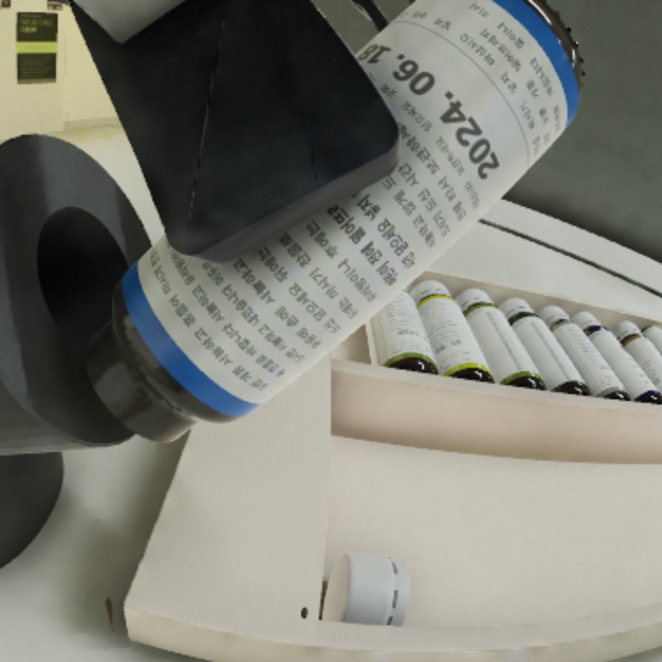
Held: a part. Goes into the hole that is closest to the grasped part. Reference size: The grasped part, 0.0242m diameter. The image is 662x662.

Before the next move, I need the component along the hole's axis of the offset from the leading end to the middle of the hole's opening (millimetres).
7
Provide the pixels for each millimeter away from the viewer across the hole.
3.6
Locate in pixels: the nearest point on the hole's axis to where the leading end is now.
(130, 268)
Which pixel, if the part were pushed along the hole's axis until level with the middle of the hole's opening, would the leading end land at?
(95, 393)
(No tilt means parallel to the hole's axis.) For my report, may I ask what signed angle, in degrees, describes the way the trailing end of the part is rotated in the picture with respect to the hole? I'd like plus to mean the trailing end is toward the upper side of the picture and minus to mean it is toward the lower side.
+25°
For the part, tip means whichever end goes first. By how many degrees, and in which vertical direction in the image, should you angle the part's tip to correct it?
25° up
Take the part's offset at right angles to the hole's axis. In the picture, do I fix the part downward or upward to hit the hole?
Fix it upward in the picture.
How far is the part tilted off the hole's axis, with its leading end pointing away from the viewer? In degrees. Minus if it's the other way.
-3
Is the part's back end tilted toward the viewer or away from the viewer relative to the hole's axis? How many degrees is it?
3 degrees away
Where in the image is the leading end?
(137, 385)
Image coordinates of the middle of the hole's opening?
(92, 281)
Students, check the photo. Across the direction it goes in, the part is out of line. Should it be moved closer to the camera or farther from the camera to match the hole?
Farther
